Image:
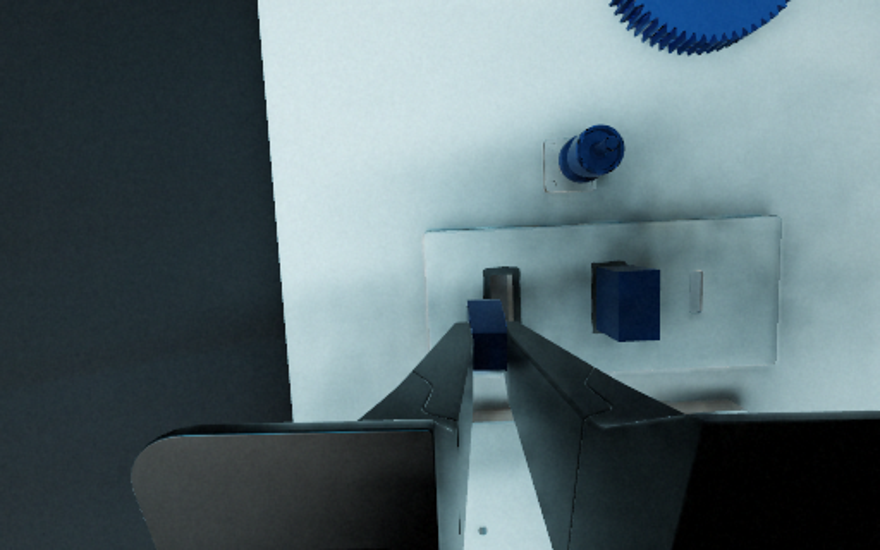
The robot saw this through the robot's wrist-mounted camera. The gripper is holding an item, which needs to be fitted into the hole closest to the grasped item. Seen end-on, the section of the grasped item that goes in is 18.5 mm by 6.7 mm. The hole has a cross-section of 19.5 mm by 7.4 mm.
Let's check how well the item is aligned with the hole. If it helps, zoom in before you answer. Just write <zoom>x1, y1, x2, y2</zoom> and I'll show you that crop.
<zoom>390, 220, 570, 400</zoom>
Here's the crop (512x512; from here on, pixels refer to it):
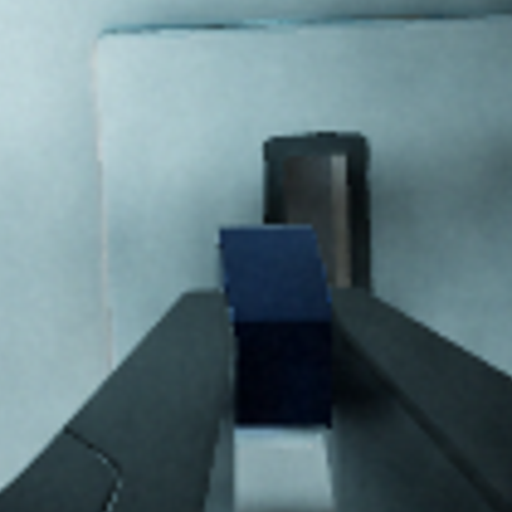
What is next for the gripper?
Move the item 8 mm right and 7 mm toward the top of the picture. Then slide it straight in.
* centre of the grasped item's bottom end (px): x=256, y=306
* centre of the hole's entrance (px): x=318, y=238
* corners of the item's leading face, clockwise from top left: x=225, y=224, x=286, y=224, x=286, y=387, x=227, y=388
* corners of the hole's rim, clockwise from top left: x=283, y=156, x=347, y=153, x=352, y=318, x=289, y=321
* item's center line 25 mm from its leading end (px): x=282, y=371
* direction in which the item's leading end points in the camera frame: [0.01, -0.10, 1.00]
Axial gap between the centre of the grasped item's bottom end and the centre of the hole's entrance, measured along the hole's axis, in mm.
Can't tell exactly when looking along the axis: about 0 to 14 mm. A look from the side would settle it.
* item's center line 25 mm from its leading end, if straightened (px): x=286, y=372
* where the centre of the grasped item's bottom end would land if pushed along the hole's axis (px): x=250, y=293
